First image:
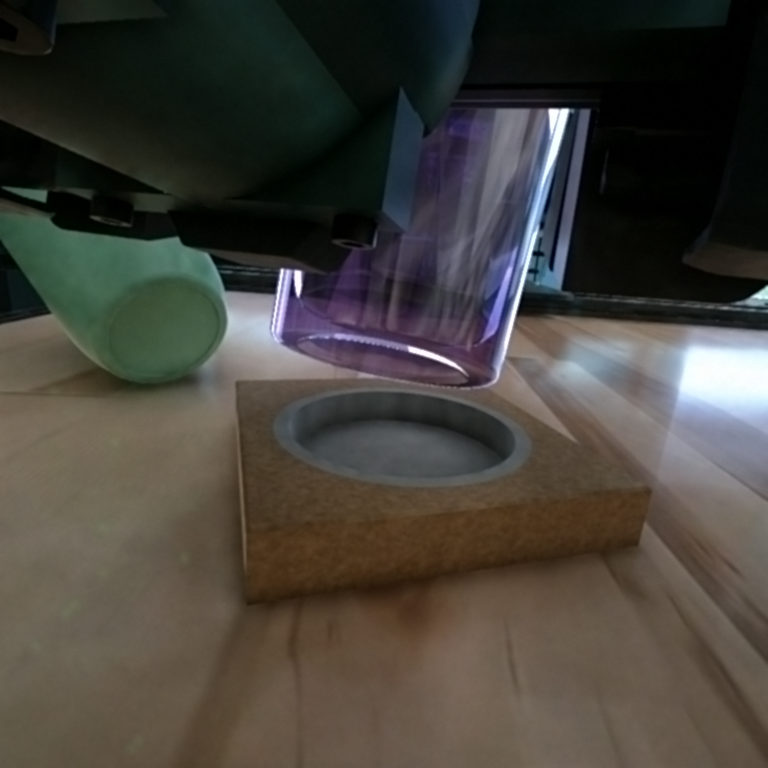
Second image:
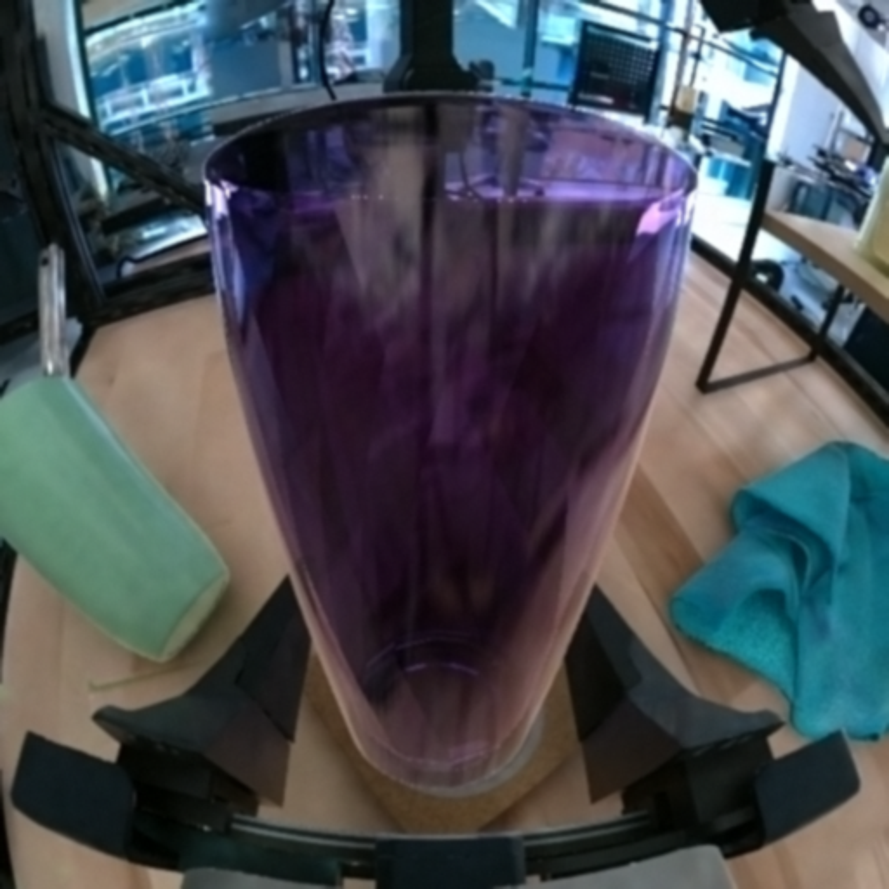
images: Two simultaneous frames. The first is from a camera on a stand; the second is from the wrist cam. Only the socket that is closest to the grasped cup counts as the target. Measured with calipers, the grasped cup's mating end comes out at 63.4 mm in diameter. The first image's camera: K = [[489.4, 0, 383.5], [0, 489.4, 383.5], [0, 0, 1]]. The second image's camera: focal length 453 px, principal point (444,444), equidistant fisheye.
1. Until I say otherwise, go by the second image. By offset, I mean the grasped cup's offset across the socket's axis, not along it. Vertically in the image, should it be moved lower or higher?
Higher
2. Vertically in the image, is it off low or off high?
Low
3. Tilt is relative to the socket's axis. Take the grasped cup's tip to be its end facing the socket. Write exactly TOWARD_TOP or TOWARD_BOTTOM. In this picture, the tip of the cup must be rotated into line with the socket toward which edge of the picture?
TOWARD_TOP
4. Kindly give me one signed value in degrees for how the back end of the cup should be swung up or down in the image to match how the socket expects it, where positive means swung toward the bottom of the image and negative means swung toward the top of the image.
+25°
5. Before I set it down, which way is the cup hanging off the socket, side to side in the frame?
Left
